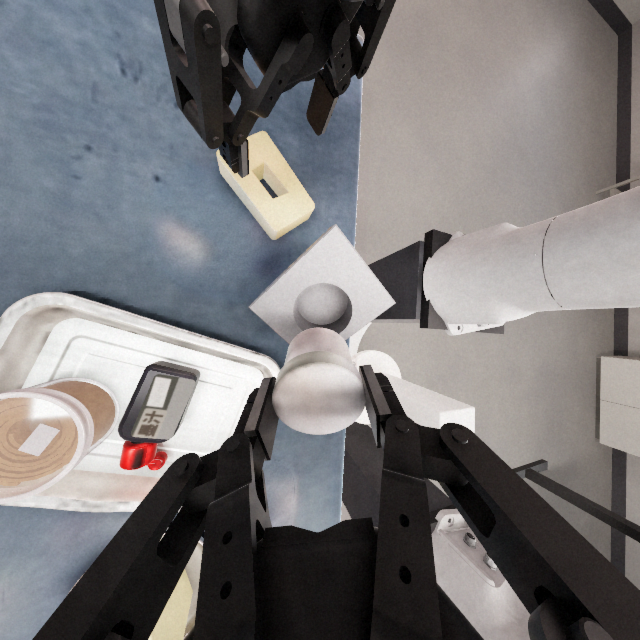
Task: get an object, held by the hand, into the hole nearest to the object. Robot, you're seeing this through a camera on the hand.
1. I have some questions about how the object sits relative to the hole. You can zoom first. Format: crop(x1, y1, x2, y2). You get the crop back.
crop(210, 270, 400, 460)
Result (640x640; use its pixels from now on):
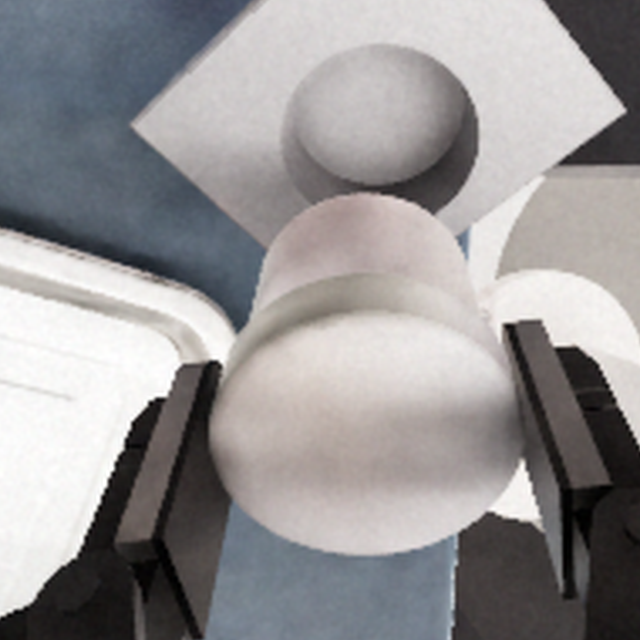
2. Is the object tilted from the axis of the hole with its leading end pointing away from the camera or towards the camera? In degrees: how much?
0°
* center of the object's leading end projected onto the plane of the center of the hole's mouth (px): (364, 212)
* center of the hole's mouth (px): (380, 142)
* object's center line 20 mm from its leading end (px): (365, 336)
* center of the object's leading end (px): (364, 281)
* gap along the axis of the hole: 0.0340 m
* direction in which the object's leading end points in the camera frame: [-0.02, -0.40, 0.91]
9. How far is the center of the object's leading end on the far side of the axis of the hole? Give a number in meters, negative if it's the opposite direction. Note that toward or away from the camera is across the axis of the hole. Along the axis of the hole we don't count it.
0.0209
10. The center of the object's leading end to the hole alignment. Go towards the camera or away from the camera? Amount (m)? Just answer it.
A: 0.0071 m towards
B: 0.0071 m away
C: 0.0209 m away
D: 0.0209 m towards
D
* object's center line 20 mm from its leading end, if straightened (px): (365, 336)
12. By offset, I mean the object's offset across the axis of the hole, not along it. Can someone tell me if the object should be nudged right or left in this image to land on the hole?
It should be nudged right.
